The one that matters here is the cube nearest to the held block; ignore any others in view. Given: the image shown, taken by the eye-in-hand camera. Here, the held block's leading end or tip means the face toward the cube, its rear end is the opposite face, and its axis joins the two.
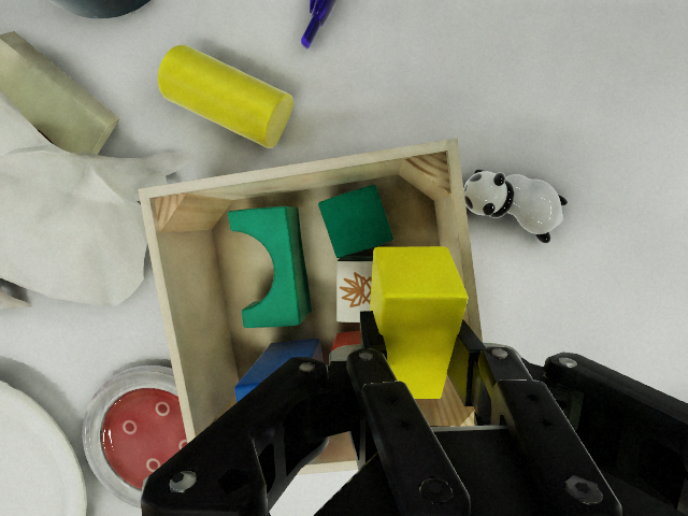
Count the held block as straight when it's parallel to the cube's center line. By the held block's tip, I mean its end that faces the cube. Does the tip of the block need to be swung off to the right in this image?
Yes.

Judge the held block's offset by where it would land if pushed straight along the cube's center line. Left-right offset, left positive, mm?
-16 mm

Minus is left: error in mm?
16 mm

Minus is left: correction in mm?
-16 mm

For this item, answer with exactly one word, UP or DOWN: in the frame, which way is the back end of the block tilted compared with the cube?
DOWN

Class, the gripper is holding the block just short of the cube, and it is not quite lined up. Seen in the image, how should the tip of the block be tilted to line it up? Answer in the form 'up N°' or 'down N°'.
down 32°
